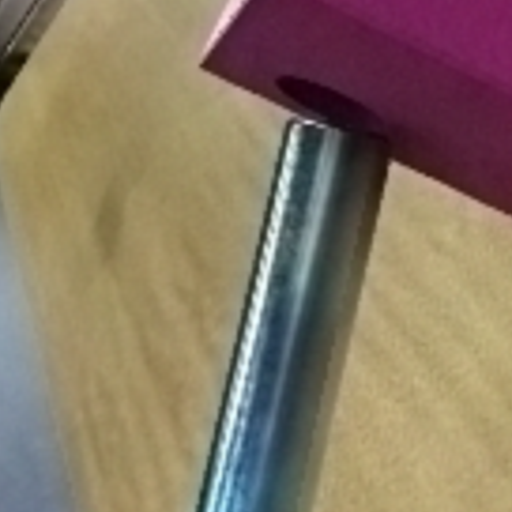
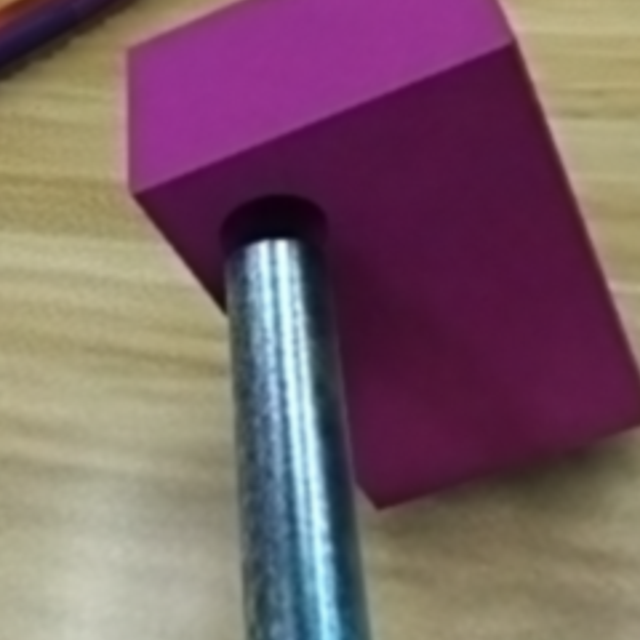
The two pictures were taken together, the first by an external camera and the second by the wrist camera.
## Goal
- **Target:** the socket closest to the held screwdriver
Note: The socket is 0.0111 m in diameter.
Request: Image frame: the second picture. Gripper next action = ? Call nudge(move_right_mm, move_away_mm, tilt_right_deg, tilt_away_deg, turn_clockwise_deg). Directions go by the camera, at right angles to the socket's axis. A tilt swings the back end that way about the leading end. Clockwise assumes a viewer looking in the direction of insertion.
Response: nudge(0.2, -2.1, 4, -15, 0)
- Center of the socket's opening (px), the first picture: (330,104)
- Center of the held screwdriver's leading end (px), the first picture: (341,128)
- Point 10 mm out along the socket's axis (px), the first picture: (285,200)
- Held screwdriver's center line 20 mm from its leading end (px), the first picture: (294,337)
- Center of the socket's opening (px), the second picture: (274,233)
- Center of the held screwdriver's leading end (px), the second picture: (276,258)
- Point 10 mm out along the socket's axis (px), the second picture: (287,314)
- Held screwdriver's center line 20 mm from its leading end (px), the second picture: (293,465)
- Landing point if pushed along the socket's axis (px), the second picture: (274,248)
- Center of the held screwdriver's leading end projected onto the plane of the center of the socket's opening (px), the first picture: (347,114)
